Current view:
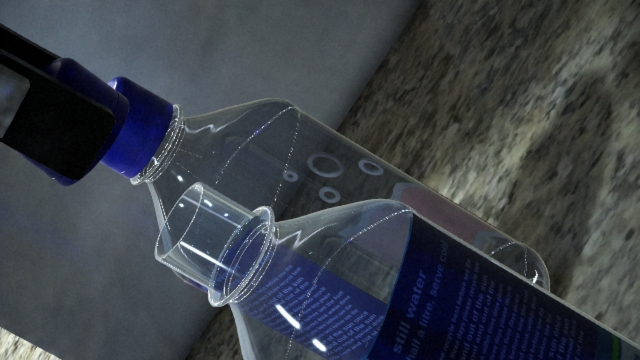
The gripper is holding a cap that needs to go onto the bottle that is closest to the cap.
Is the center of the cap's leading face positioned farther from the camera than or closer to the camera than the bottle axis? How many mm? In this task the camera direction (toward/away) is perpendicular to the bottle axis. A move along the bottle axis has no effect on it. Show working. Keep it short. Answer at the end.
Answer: Leading end at [94, 142], bottle at [179, 221]
Gap along the axis ≈ 30.5 mm
Pushed straight on, it lands at [185, 194]
Its miss has a component of 7.9 px farther from the camera
Scale that way ≈ 0.98 px/mm
Offset = 7.9 / 0.98 = 8.1 mm
Final answer: Farther, 8.1 mm
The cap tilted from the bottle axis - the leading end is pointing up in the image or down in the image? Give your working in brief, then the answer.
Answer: Leading end at [94, 142]
10 mm back along its center line: [66, 121]
If it were straight, that would be at [64, 124]
The difference has a component of 4.0 px up in the image
At about 3.59 px/mm, that's 4.0 / 3.59 = 1.1 mm
Its tail end leans asin(1.1 / 10) = 6° that way, so its leading end points down in the image
Final answer: Down
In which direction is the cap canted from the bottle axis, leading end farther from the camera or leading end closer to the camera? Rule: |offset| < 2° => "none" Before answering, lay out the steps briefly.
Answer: If it were straight, the cap would be seen about 77° from end-on
It's seen about 73° from end-on
Its tail end leans 77 - 73 = 4° closer to the camera, so its leading end points farther from the camera
Final answer: Farther
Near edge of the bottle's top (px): [190, 227]
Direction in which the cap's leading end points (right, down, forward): [0.73, 0.57, 0.38]
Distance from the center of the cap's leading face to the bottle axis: 10.9 mm
